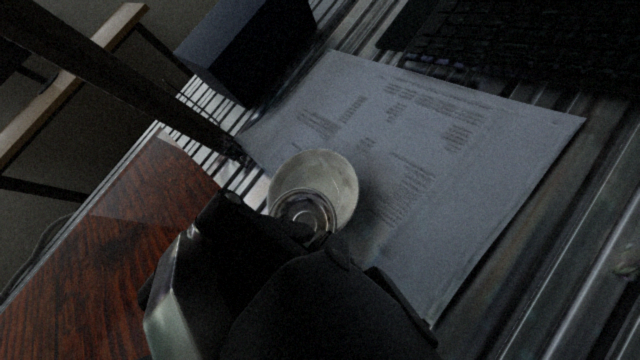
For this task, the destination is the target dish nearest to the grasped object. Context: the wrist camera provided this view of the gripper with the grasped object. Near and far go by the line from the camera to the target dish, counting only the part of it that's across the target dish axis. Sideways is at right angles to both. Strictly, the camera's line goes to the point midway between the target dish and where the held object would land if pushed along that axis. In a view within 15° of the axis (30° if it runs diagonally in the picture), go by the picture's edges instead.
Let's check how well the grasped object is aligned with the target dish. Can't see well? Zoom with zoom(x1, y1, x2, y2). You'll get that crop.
zoom(90, 10, 440, 360)
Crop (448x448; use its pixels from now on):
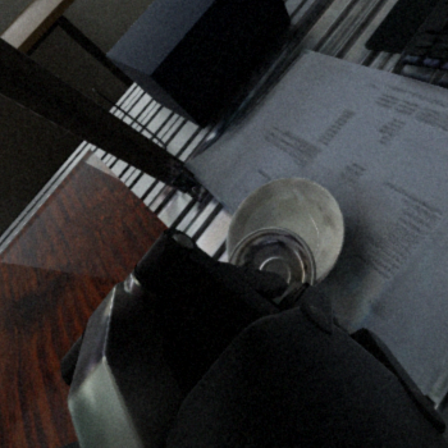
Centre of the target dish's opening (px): (279, 232)
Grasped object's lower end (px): (275, 275)
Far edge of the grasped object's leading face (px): (251, 260)
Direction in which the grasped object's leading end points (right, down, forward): [0.29, 0.32, 0.90]
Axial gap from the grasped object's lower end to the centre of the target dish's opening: 4.2 mm
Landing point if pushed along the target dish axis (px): (278, 276)

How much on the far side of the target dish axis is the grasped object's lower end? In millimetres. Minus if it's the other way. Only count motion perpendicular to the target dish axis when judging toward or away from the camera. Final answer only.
-17.7

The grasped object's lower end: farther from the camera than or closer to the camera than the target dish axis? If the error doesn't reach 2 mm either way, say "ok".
Closer

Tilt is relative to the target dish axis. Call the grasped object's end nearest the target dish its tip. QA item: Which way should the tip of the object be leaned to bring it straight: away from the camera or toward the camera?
The tip should be leaned 6° toward the camera.

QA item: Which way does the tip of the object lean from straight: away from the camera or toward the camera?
The tip leans 6° away from the camera.

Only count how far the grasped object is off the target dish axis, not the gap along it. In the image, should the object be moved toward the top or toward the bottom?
Top

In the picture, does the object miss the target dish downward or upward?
It misses downward in the picture.
